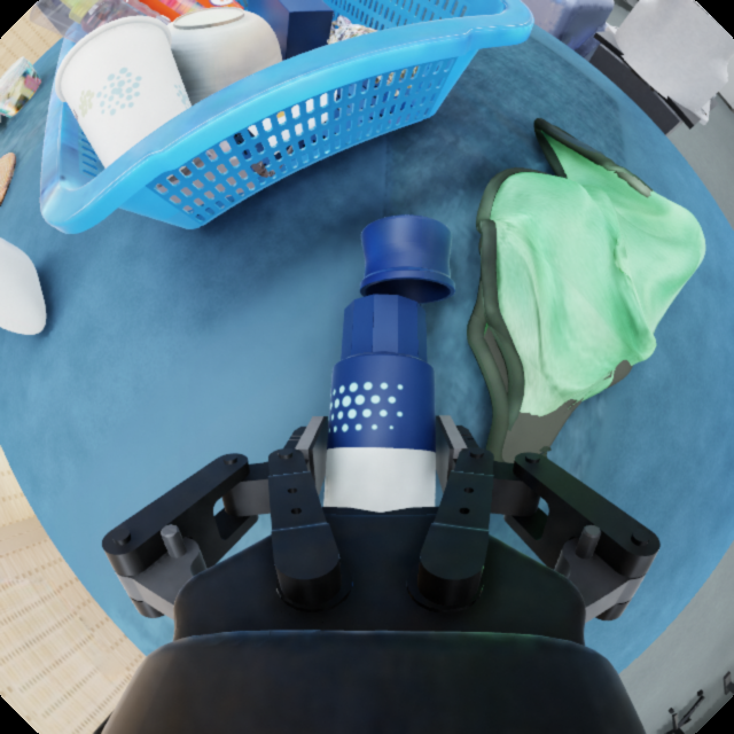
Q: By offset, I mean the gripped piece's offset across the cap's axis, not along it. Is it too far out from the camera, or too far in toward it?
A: Too far out from the camera, 5.4 mm.
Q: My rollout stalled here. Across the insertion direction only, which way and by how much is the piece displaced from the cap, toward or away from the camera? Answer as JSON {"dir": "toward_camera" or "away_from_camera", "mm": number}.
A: {"dir": "away_from_camera", "mm": 5.4}
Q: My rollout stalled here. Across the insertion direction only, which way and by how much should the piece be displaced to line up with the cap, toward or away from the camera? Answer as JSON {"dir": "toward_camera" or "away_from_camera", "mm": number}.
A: {"dir": "toward_camera", "mm": 5.4}
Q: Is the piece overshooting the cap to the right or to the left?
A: left
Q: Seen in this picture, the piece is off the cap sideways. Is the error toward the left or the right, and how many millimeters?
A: Toward the left, 11.5 mm
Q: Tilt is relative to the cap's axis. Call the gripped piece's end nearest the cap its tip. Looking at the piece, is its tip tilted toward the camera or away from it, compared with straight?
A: away
